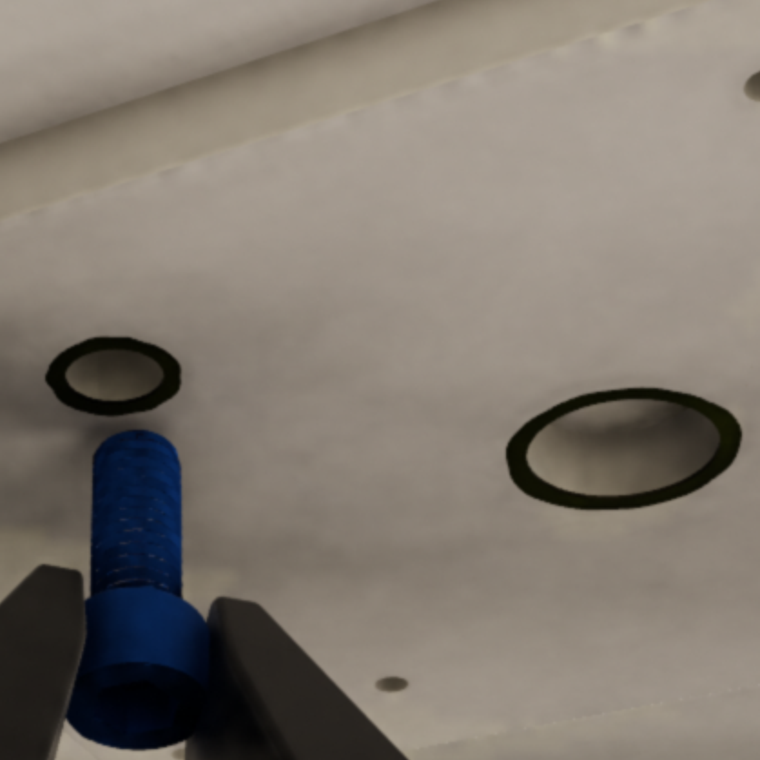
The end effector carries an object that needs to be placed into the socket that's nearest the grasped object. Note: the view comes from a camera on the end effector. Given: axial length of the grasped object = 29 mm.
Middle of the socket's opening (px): [114, 377]
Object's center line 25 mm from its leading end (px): [136, 673]
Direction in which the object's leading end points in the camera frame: [0.02, -0.73, 0.68]
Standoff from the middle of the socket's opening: 3.5 mm
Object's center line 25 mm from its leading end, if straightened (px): [133, 702]
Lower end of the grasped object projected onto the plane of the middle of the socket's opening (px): [137, 428]
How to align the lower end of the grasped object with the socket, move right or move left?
Left
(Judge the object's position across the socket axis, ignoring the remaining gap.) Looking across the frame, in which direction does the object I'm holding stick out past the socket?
To the right.
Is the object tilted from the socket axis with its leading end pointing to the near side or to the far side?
Far side
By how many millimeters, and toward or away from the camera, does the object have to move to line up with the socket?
8.4 mm toward the camera.
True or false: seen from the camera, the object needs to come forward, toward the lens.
True
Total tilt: 11 degrees
